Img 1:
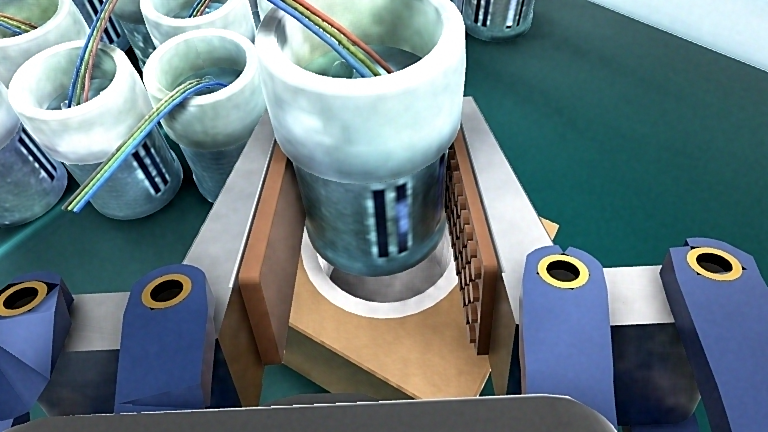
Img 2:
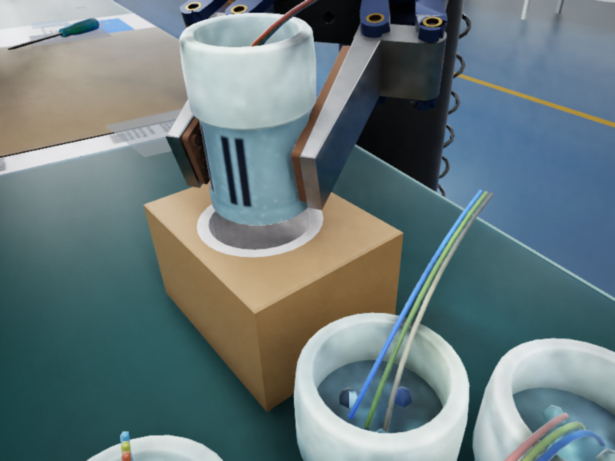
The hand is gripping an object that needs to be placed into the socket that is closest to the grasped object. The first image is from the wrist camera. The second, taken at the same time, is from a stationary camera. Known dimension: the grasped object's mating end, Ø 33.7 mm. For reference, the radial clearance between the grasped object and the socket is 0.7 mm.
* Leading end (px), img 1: (376, 218)
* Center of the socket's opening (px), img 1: (385, 239)
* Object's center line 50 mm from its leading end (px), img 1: (360, 36)
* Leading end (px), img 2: (263, 195)
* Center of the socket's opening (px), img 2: (260, 219)
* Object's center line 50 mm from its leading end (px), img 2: (247, 39)
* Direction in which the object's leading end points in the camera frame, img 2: [0.03, 0.78, 0.62]
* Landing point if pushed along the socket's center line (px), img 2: (265, 220)
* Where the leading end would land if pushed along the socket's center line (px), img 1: (377, 239)
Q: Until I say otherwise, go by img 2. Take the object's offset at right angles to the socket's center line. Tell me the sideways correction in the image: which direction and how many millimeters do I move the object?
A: Left, 1.6 mm
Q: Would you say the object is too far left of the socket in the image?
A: No
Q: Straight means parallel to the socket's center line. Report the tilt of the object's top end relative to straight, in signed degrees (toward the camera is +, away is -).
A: +4.2°
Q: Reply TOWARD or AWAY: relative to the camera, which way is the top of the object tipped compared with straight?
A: TOWARD
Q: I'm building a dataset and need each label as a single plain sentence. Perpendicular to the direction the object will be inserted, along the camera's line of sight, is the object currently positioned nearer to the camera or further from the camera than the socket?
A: It is positioned nearer to the camera.
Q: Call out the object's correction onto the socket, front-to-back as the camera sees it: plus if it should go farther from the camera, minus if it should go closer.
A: +1.0 mm
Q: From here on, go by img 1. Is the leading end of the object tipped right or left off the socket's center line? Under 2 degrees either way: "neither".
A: neither
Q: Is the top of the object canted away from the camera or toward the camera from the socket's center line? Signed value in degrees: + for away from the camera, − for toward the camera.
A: +4.0
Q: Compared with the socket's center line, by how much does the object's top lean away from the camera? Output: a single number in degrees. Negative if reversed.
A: +4.0
